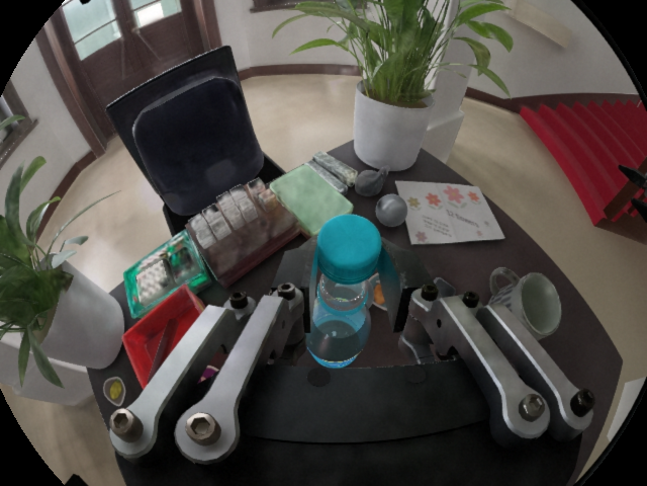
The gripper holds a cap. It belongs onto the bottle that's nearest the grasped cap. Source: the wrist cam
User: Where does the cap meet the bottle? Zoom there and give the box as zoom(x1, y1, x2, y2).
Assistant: zoom(270, 200, 410, 340)
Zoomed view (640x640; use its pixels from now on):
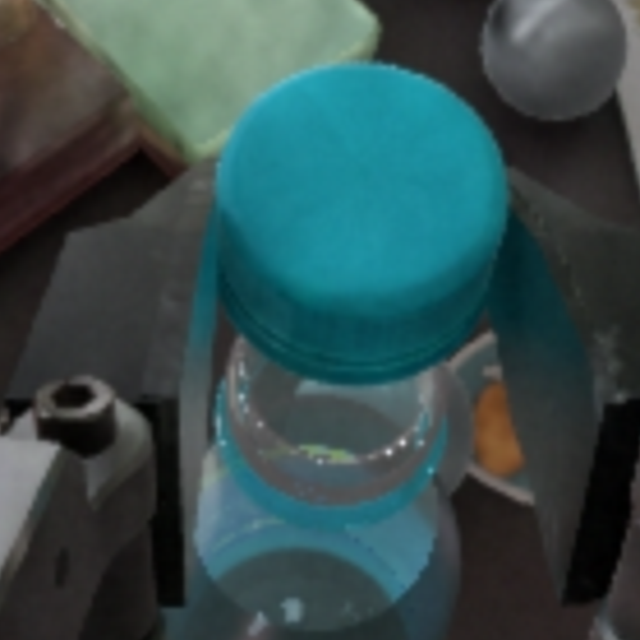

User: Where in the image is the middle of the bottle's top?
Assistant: (339,370)

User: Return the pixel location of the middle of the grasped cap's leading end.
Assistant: (353,254)

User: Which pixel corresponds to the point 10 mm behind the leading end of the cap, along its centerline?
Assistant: (359,211)

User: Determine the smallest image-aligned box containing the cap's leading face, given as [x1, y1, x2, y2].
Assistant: [210, 134, 493, 389]

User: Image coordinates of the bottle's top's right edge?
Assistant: (444,387)

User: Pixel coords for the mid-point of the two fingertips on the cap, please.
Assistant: (349,182)

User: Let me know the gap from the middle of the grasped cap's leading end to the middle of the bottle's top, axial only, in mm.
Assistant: 7

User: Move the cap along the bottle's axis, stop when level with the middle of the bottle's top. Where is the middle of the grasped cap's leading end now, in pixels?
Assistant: (348,284)

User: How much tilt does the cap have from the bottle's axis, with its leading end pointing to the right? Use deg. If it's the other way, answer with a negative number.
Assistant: 0

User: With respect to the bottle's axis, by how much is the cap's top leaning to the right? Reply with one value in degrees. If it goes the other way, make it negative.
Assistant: 0

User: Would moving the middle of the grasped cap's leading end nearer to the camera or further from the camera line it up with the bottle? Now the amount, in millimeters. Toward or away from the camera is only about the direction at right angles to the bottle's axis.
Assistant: 11 mm nearer

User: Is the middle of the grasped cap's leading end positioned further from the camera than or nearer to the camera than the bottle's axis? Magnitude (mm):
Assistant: 11 mm further

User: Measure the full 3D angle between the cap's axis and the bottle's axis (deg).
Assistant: 1
